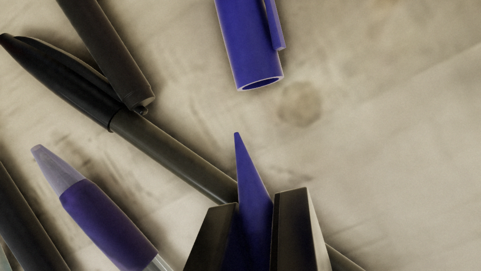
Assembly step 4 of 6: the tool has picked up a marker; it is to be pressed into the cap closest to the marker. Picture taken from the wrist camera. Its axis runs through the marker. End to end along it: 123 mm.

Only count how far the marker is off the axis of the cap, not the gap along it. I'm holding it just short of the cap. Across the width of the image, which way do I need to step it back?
To the right.
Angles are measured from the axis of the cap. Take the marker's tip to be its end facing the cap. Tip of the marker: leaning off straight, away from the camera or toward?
Away
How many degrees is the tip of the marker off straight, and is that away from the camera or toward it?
6°, away from the camera
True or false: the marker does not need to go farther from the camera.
False
